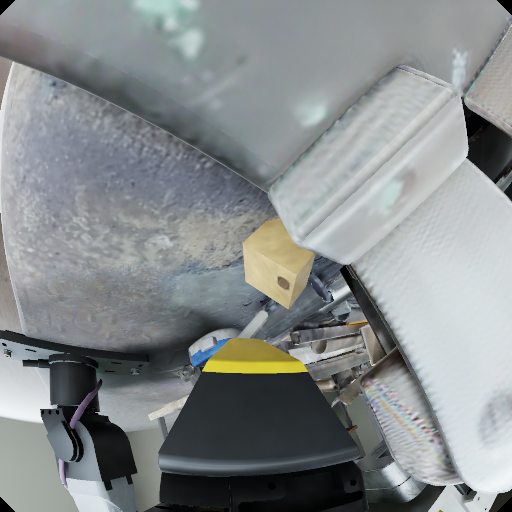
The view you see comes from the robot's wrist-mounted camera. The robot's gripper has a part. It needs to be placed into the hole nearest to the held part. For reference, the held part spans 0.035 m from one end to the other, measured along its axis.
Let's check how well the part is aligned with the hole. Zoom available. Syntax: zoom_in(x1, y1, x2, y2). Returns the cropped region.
zoom_in(240, 260, 340, 360)
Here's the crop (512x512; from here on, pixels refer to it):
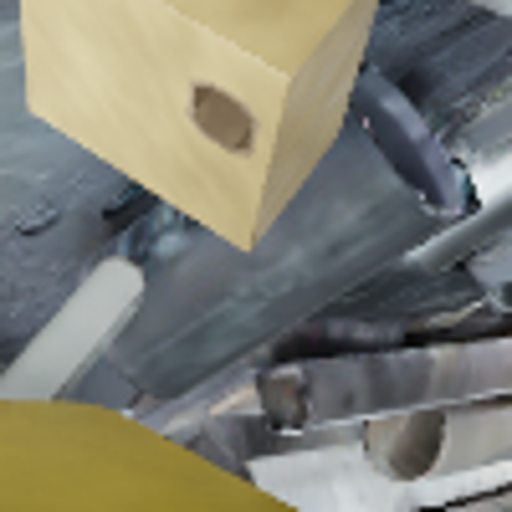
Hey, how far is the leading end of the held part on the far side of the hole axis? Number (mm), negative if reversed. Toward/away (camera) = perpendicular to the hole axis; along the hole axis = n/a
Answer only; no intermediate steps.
-5.1
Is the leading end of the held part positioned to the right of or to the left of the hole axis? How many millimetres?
3.2 mm right
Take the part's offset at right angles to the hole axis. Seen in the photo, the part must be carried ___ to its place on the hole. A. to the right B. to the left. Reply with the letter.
B
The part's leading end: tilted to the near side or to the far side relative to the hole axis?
Far side
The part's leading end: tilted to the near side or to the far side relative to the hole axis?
Far side
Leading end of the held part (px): (128, 275)
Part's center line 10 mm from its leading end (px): (78, 334)
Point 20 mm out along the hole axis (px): (122, 237)
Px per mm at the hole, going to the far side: 4.0
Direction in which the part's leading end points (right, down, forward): [0.53, -0.46, 0.71]
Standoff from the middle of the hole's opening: 25.0 mm
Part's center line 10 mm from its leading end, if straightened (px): (70, 343)
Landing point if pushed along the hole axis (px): (255, 119)
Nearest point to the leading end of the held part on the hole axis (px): (95, 269)
